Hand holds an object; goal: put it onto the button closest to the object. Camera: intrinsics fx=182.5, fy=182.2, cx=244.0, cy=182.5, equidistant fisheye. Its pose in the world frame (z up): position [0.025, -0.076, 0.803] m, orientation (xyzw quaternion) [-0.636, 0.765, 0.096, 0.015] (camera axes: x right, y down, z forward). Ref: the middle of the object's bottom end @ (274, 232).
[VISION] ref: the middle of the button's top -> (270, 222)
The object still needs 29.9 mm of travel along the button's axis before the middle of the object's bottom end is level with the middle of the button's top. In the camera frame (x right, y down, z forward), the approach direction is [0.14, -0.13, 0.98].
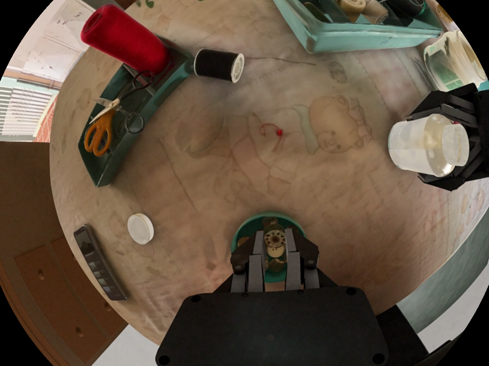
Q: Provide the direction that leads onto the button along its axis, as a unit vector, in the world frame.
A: [0.00, 0.00, -1.00]

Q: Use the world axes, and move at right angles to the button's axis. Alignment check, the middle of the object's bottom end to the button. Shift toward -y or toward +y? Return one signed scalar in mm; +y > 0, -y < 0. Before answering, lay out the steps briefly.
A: Move to the right ≈ -4.4 mm, along [-0.15, -0.99, 0.00]
Move further from the camera ≈ 0.5 mm, along [-0.99, 0.15, 0.00]
y: -4.4 × -0.99 + 0.5 × 0.15 = 4.4 mm
So: 4.4

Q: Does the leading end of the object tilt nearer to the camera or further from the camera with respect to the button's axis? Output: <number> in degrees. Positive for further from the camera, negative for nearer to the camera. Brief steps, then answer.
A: If it were straight, the object would be seen about 23° from end-on
It's seen about 35° from end-on
Its tail end leans 35 - 23 = 12° further from the camera, so its leading end points nearer to the camera
So: -12

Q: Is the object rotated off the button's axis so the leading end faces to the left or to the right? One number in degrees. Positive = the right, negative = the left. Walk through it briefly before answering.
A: Leading end at (274, 232)
10 mm back along its center line: (274, 239)
If it were straight, that would be at (274, 237)
The difference has a component of 0.1 px to the right
At about 1.13 px/mm, that's 0.1 / 1.13 = 0.1 mm
Its tail end leans asin(0.1 / 10) = 1° that way, so its leading end points to the left
So: -1

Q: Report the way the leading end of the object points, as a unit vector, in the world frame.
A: [0.20, -0.02, -0.98]

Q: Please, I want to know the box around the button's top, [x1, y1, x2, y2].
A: [261, 215, 278, 230]

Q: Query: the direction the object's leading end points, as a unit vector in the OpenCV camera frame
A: [0.12, -0.33, 0.94]

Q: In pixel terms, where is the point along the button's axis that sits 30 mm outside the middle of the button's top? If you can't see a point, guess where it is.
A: (269, 233)

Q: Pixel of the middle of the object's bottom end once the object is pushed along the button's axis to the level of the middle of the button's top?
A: (274, 222)
